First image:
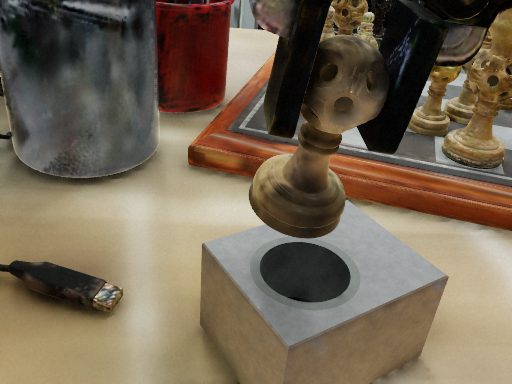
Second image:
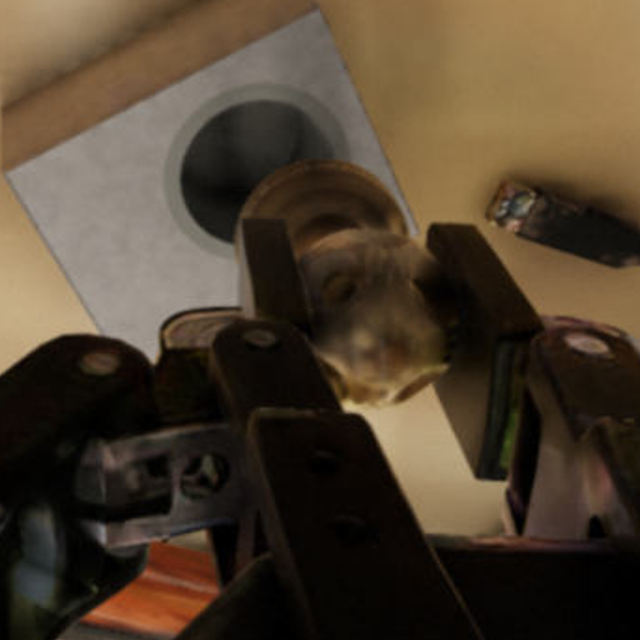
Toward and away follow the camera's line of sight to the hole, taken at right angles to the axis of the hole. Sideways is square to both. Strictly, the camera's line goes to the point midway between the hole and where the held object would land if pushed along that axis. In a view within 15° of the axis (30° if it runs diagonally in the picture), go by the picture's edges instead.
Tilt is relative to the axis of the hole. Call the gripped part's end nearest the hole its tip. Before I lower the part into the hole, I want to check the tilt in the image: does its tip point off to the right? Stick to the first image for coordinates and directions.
No

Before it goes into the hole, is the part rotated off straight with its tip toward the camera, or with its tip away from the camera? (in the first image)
It's rotated with its tip away from the camera.

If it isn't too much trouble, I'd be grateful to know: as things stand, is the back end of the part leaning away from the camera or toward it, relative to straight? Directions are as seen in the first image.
Toward

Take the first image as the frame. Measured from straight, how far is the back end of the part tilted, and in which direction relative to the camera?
9°, toward the camera

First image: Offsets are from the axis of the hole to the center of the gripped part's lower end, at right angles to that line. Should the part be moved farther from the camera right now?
No

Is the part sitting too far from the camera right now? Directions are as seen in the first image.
Yes

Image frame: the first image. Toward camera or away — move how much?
1.9 mm toward the camera.

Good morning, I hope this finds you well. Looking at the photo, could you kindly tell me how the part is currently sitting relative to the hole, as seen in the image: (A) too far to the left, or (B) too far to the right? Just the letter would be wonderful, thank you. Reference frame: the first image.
A

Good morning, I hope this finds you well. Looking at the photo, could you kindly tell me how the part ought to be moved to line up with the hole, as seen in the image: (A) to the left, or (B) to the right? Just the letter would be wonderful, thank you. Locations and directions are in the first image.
B

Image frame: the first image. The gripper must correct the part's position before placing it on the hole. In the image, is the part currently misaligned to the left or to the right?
To the left
